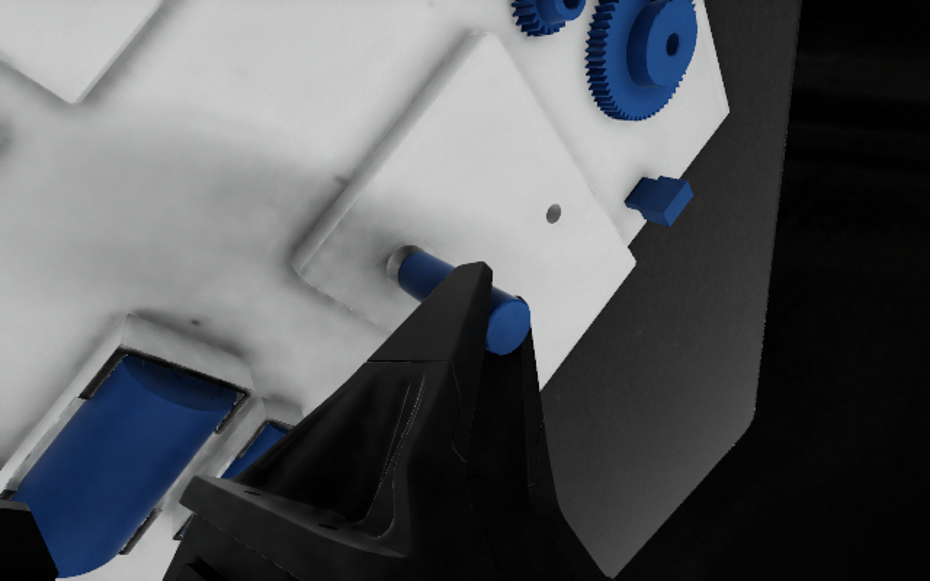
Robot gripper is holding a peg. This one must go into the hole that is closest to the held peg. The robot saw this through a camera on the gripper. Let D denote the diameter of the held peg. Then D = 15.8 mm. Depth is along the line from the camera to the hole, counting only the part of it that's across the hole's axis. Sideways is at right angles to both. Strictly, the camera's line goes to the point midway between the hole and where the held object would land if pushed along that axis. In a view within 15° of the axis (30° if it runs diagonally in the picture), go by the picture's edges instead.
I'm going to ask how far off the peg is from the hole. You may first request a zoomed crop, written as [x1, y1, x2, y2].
[340, 180, 560, 400]
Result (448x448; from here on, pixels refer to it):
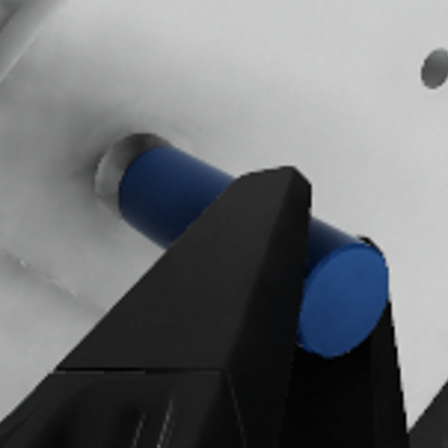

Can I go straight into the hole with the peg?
Not yet. Swing the peg's back end 4.0° toward the bottom of the picture, pivoting on its leading end. Shift the peg 3.3 mm further from the camera. Then guide it straight in.

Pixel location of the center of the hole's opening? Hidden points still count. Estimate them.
(139, 177)

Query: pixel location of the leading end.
(158, 189)

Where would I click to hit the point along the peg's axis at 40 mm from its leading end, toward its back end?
(301, 275)

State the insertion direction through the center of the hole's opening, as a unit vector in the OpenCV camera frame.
[-0.53, -0.38, 0.76]

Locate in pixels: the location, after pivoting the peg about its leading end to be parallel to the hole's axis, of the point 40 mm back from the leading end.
(288, 290)

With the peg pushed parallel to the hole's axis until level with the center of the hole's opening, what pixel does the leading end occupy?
(128, 166)
